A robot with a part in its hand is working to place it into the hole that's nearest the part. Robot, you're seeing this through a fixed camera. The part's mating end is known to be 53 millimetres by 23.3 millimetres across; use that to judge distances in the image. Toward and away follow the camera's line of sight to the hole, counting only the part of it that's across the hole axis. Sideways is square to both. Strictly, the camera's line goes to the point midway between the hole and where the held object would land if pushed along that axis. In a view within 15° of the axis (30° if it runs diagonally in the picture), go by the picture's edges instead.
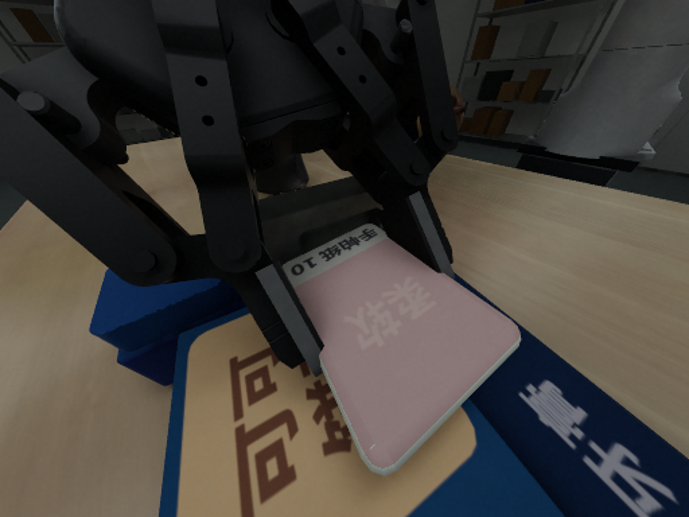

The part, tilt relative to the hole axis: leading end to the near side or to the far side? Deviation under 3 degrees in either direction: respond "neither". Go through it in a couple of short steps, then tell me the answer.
Leading end at (330, 255)
50 mm back along its center line: (393, 334)
If it were straight, that would be at (394, 332)
The difference has a component of 0.7 px to the far side
At about 0.91 px/mm, that's 0.7 / 0.91 = 0.8 mm
Its rear end leans asin(0.8 / 50) = 1° that way, so its leading end points to the near side
Answer: neither
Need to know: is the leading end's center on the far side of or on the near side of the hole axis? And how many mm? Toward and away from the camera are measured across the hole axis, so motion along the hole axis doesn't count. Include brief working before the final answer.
Leading end at (330, 255), hole at (343, 236)
Gap along the axis ≈ 13.2 mm
Pushed straight in, it lands at (319, 242)
Its miss has a component of 12.1 px to the near side
Scale that way ≈ 1.27 px/mm
Offset = 12.1 / 1.27 = 9.5 mm
Answer: 9.5 mm to the near side
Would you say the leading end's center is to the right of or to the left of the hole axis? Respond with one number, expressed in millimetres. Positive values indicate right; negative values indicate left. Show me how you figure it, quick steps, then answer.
Leading end at (330, 255), hole at (343, 236)
Gap along the axis ≈ 13.2 mm
Pushed straight in, it lands at (319, 242)
Its miss has a component of 21.6 px left
Scale that way ≈ 1.72 px/mm
Offset = 21.6 / 1.72 = 12.6 mm
Answer: -12.6
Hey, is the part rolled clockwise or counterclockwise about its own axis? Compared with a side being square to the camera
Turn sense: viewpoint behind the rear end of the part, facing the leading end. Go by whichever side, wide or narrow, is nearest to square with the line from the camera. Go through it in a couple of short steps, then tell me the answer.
Across its leading end, its midline runs from (286, 277) to (369, 235)
Square to the camera, that would run from (293, 285) to (367, 226)
So it's rolled about 16° clockwise
Answer: clockwise
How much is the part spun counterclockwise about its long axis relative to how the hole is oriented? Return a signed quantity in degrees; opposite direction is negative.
7
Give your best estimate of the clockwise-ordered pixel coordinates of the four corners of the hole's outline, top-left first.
(297, 234), (382, 205), (378, 238), (304, 268)
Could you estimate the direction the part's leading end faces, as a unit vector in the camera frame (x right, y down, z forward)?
[-0.50, -0.58, 0.64]
